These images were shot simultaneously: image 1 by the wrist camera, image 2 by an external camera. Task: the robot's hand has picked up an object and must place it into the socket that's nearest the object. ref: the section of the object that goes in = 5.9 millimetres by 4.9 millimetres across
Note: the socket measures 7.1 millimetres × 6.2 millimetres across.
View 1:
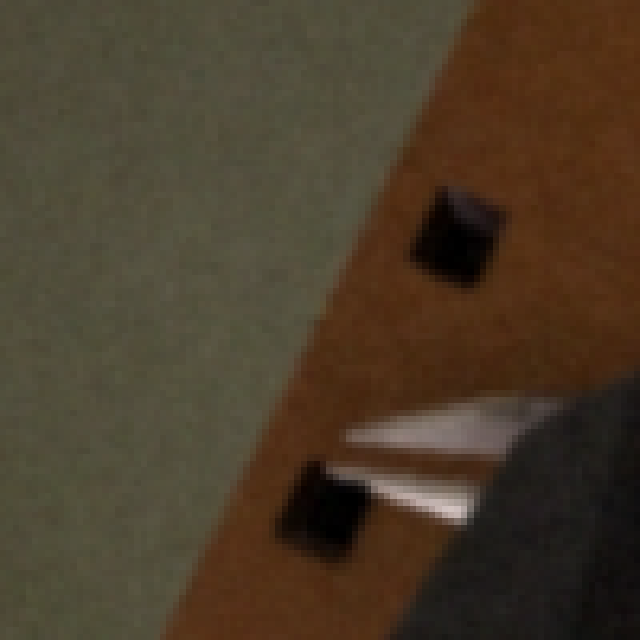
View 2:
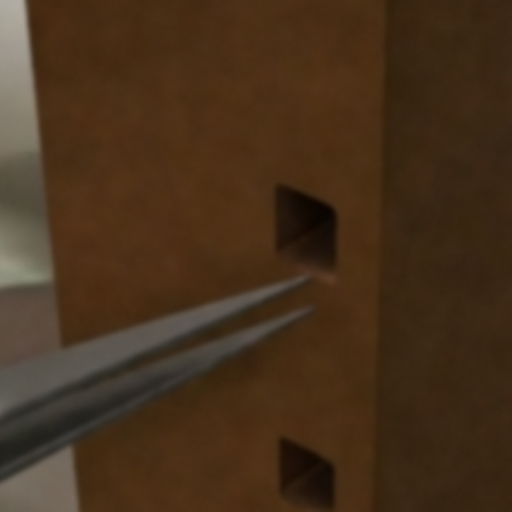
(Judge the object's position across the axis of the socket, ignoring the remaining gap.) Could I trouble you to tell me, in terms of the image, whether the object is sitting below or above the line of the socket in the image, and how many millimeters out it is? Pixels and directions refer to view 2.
Below, 4 mm
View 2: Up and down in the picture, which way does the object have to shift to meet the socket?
Up
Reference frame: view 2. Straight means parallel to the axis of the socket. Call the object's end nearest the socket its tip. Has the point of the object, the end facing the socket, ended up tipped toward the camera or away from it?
Toward the camera
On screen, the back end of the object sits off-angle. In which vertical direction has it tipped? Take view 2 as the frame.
Up
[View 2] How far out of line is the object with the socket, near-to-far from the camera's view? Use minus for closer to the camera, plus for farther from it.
+3 mm
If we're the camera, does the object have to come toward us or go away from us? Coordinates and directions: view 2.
toward us
